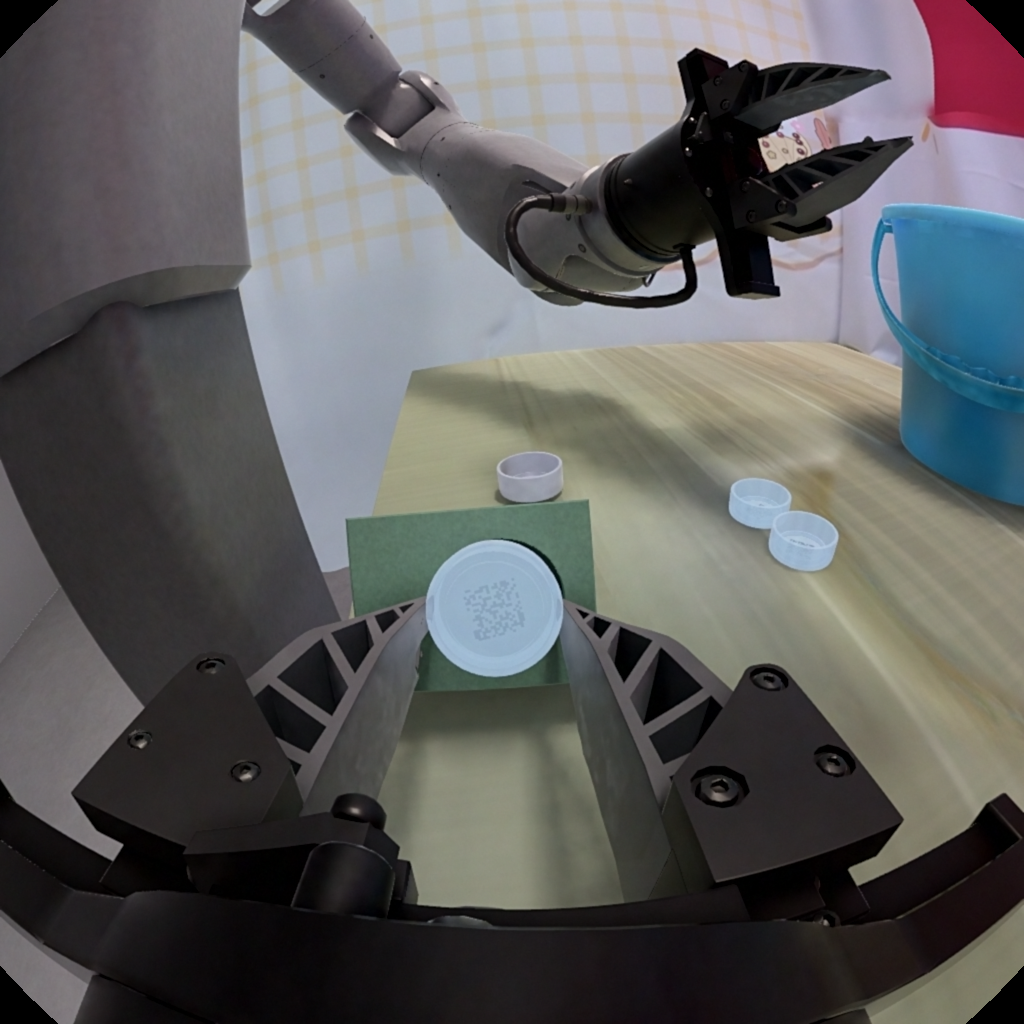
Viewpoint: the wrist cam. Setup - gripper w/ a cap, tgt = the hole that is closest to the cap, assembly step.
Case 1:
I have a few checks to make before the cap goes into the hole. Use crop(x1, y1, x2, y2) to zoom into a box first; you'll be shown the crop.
crop(350, 480, 590, 720)
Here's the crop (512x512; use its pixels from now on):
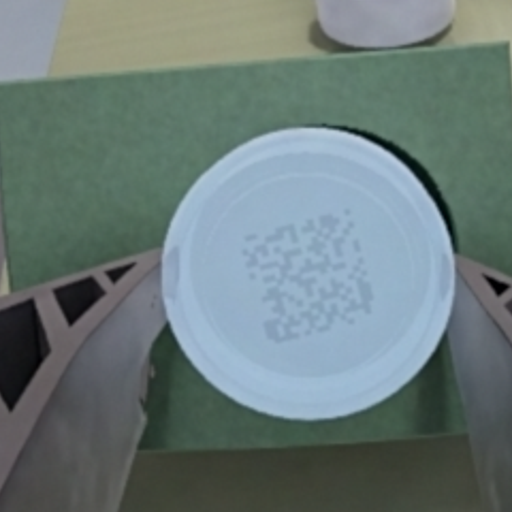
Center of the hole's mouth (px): (325, 258)
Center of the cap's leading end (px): (309, 262)
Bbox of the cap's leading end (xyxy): [176, 128, 444, 391]
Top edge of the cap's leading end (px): (309, 127)
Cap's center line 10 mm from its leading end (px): (307, 278)
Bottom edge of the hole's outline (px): (326, 386)
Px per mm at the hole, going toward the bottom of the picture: 7.9
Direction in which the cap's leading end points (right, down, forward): [-0.01, 0.02, 1.00]
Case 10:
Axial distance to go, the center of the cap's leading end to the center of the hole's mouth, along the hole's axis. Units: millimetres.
Unclear when looking along the axis: roughly 2 to 15 mm. A side view would help.
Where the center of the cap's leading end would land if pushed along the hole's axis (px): (311, 257)
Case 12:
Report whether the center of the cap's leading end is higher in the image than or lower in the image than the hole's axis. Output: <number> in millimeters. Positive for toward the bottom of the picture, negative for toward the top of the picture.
-0.1
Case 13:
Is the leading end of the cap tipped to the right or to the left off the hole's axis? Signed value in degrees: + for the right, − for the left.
-1.2
